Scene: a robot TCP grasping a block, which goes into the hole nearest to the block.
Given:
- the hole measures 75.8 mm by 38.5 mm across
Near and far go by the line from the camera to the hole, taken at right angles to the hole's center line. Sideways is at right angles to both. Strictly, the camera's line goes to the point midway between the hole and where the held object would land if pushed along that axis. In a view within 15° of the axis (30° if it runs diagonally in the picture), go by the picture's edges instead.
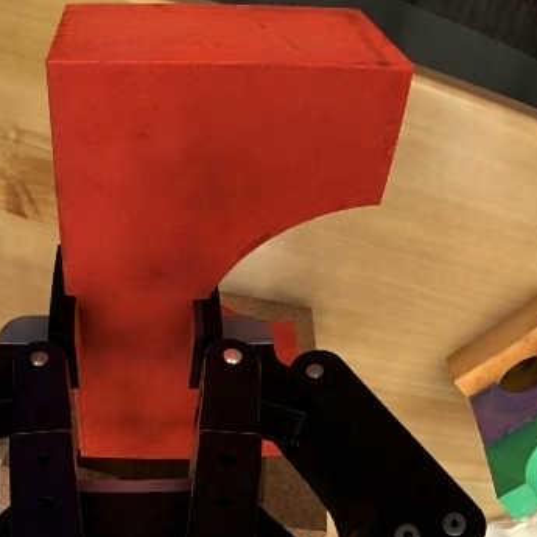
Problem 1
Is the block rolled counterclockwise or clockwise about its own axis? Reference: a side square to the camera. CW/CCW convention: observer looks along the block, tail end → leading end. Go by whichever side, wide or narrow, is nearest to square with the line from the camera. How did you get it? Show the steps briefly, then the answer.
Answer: Across its leading end, its midline runs from [85, 415] to [281, 414]
Square to the camera, that would run from [87, 403] to [281, 427]
So it's rolled about 9° counterclockwise
So: counterclockwise

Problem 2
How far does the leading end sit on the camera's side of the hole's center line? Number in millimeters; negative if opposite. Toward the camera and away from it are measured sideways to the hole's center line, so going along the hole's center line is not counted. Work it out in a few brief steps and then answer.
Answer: Leading end at [184, 417], hole at [173, 448]
Gap along the axis ≈ 19.9 mm
Pushed straight in, it lands at [173, 448]
Its miss has a component of 0.5 px away from the camera
Scale that way ≈ 1.94 px/mm
Offset = 0.5 / 1.94 = 0.3 mm
So: -0.3

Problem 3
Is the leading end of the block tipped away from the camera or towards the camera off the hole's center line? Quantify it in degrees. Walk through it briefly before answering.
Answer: If it were straight, the block would be seen about 41° from end-on
It's seen about 32° from end-on
Its tail end leans 41 - 32 = 9° towards the camera, so its leading end points away from the camera
So: away, 9°

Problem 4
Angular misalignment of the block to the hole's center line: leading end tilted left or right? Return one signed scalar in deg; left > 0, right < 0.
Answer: -5

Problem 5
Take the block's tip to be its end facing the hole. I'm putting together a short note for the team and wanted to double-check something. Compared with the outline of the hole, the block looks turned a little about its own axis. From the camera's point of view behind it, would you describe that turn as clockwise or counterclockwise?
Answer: Counterclockwise

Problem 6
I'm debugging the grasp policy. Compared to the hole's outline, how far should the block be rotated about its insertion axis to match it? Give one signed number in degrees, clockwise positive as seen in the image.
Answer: 10°
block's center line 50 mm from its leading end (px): [196, 334]
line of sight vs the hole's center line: 38°
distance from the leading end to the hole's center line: 0.3 mm
